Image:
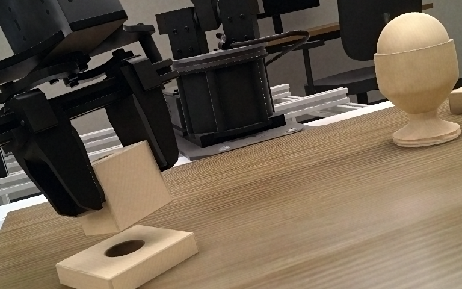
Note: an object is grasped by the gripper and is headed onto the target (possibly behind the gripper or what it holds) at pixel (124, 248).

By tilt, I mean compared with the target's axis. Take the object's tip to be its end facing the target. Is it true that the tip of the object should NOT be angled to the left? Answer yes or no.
no
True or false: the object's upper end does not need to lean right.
false
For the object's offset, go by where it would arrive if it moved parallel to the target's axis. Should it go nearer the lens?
Yes
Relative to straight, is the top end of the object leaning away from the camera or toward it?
It leans 5.3 degrees away from the camera.
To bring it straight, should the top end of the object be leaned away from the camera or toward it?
Lean it 5.3 degrees toward the camera.
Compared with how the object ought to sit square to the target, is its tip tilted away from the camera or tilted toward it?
Toward it
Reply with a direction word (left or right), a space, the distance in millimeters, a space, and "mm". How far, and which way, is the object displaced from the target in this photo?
right 5.5 mm
